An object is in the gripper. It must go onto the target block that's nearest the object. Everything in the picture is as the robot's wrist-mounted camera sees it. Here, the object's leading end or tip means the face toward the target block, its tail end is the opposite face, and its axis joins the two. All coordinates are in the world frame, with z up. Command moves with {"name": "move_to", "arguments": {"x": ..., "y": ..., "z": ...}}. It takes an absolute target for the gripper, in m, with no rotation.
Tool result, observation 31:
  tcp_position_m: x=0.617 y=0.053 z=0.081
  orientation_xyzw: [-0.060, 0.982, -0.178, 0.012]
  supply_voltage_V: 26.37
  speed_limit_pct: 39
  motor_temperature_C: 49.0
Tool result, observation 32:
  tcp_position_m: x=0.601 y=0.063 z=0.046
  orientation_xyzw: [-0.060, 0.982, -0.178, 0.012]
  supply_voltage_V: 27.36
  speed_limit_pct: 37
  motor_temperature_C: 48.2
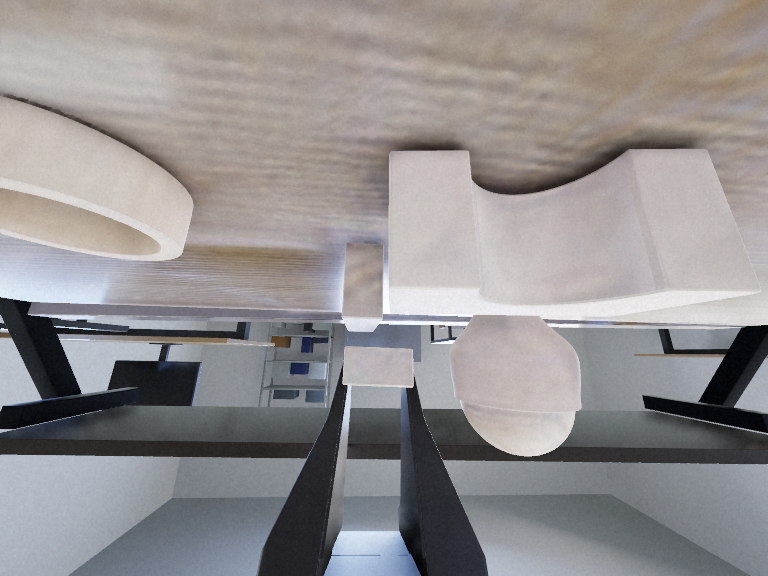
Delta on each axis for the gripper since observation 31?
x=-0.016 y=0.010 z=-0.035
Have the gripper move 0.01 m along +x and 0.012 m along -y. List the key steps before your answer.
Now at x=0.601 y=0.063 z=0.046
Move by x=0.010 y=-0.012 z=0.000
x: 0.601 + 0.010 = 0.611
y: 0.063 - 0.012 = 0.051
z: 0.046 + 0.000 = 0.046
Answer: {"name": "move_to", "arguments": {"x": 0.611, "y": 0.051, "z": 0.046}}
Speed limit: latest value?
37%
